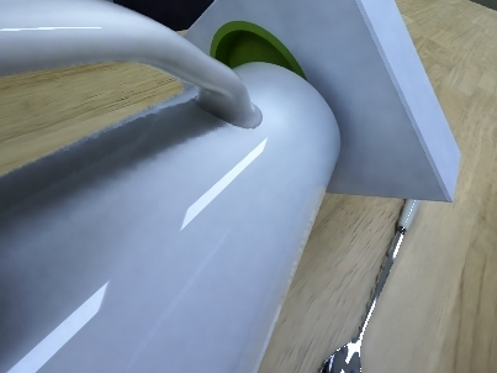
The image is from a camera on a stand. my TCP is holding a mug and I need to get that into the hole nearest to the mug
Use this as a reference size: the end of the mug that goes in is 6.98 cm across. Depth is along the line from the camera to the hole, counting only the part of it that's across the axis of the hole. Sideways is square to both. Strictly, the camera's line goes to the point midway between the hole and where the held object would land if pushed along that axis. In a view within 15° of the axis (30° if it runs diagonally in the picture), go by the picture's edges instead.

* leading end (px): (277, 123)
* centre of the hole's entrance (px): (256, 92)
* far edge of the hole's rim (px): (232, 112)
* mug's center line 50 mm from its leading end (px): (195, 211)
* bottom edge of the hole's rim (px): (292, 144)
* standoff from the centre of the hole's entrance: 8.4 mm
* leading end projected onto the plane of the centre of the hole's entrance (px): (288, 115)
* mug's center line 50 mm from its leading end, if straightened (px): (179, 201)
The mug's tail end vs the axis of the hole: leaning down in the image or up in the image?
down
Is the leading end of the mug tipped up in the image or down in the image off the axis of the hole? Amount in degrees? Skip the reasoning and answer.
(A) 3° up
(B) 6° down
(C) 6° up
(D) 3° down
C
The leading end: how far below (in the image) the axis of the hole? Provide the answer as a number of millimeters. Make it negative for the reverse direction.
19.9
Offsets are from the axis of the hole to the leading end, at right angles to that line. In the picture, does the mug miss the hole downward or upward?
It misses downward in the picture.
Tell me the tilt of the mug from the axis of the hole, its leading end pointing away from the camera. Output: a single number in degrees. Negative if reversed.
8
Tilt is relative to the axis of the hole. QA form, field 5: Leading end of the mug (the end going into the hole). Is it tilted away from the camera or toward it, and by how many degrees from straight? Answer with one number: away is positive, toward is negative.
8°
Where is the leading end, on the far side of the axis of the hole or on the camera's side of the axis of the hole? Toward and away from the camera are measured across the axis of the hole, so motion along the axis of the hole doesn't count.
camera's side
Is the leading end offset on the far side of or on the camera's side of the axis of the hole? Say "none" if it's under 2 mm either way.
camera's side
